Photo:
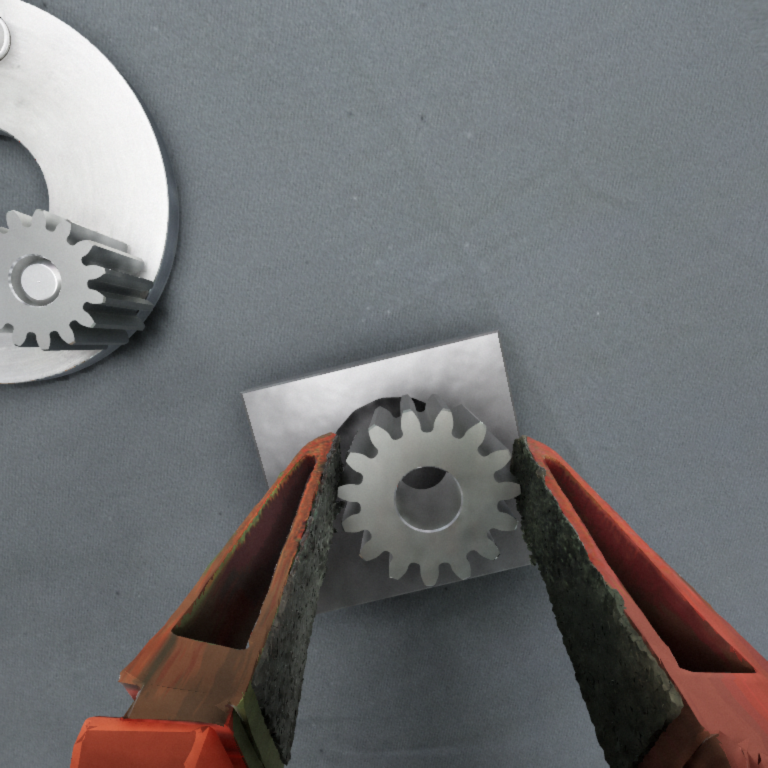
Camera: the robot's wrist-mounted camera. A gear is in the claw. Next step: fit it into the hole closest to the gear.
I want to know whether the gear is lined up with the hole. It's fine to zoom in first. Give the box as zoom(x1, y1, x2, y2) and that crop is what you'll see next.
zoom(280, 300, 580, 600)
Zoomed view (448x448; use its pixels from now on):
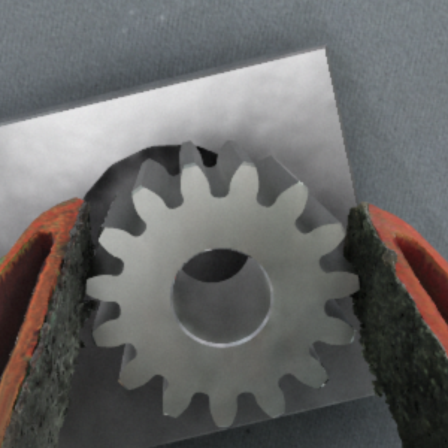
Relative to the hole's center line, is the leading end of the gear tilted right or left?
right
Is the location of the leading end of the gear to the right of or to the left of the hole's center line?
right
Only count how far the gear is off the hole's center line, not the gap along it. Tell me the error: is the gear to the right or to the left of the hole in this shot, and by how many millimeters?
To the right, 7 millimeters
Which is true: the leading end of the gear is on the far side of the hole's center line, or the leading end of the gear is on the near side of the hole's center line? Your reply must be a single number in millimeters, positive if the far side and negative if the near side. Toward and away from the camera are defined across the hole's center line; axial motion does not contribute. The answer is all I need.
-3
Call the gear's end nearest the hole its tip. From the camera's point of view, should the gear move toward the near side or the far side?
Toward the far side.
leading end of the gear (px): (211, 244)
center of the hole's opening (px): (174, 245)
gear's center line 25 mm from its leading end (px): (221, 297)
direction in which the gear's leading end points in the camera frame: [0.04, -0.11, 0.99]
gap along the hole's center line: 15 mm
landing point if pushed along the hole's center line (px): (203, 223)
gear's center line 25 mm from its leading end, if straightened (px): (230, 297)
